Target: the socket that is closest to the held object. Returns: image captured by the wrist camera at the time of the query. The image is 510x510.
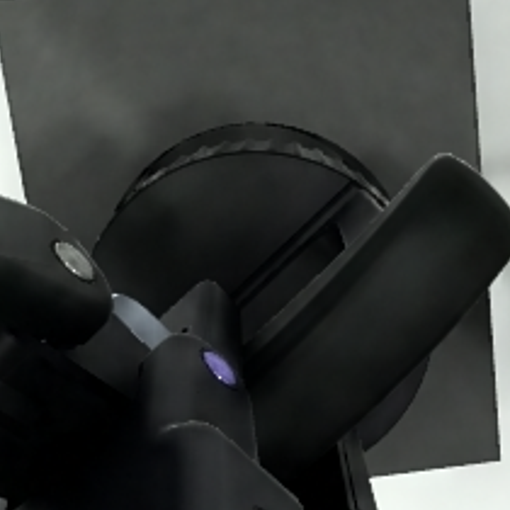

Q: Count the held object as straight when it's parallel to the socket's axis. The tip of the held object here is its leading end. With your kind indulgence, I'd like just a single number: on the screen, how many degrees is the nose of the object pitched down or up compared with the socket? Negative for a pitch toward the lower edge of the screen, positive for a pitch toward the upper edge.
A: +7°
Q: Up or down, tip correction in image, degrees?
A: Down 7°
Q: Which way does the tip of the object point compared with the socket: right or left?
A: Right
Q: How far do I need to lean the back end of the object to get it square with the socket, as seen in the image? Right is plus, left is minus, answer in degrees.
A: 5°
